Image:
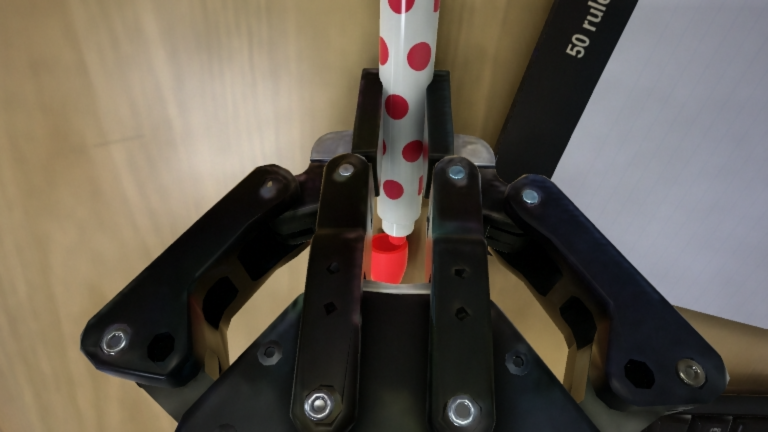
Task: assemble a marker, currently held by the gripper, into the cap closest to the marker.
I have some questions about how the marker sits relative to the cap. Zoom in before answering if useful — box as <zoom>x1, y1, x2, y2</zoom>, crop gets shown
<zoom>350, 140, 510, 300</zoom>
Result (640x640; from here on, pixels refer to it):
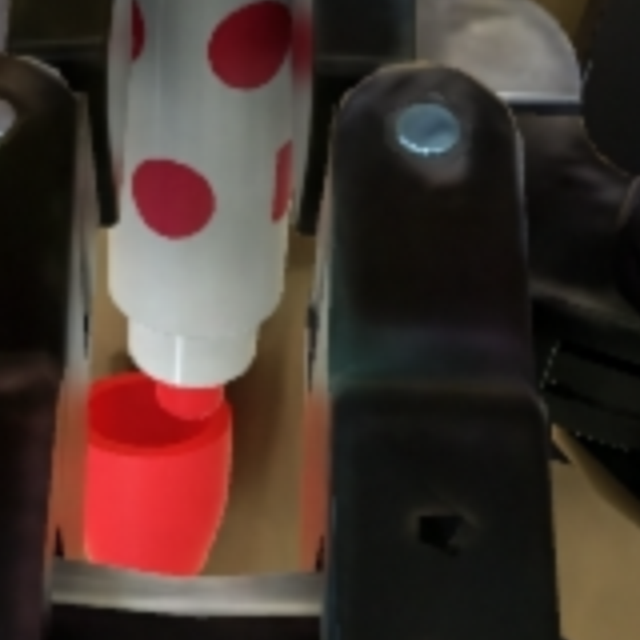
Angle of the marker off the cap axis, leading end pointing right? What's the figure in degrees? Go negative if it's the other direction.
-1.1
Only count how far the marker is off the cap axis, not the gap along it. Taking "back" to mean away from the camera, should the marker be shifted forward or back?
back
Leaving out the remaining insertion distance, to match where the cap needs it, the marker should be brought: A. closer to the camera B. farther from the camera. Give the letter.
B
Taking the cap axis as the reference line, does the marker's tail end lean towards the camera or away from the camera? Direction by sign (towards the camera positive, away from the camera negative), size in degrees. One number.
9.8
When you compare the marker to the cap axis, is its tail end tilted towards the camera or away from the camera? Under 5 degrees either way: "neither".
towards
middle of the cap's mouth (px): (148, 413)
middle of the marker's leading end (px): (189, 404)
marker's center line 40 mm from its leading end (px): (207, 60)
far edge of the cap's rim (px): (149, 380)
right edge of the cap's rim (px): (213, 414)
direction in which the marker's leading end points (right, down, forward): [-0.02, 0.80, 0.61]
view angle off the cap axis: 58.9 degrees
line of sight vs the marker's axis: 49.4 degrees
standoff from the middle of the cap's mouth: 2.6 mm
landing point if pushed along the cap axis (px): (188, 426)
